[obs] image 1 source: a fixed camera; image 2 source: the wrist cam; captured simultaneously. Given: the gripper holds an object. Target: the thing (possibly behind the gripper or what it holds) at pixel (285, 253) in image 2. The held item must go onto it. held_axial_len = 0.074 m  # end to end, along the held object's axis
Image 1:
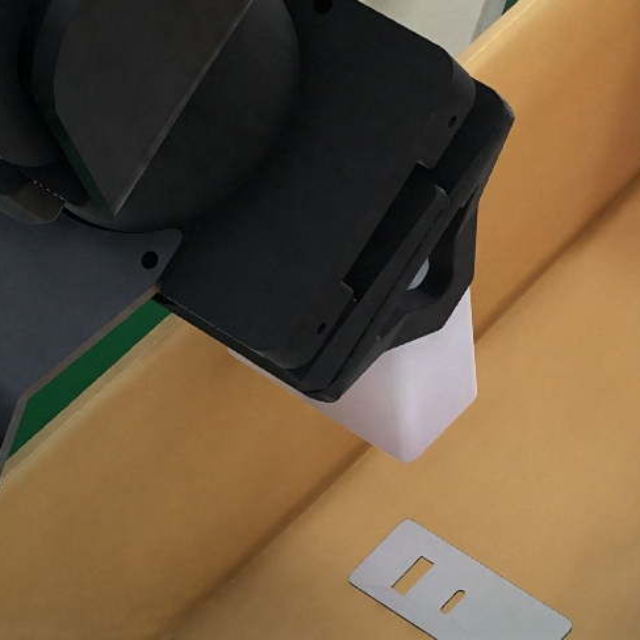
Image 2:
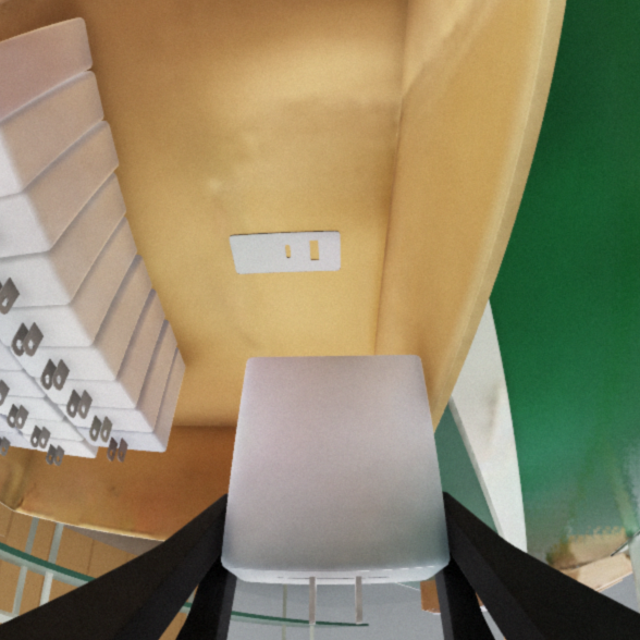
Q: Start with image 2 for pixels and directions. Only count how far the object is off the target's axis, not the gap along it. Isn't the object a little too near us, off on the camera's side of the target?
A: Yes
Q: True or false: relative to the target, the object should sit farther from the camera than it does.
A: True
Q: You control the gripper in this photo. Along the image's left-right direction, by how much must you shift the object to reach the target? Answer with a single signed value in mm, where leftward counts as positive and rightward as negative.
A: +20.7 mm
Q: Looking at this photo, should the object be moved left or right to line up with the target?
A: It should be moved left.
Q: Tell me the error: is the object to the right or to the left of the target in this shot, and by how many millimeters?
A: To the right, 20.7 millimeters
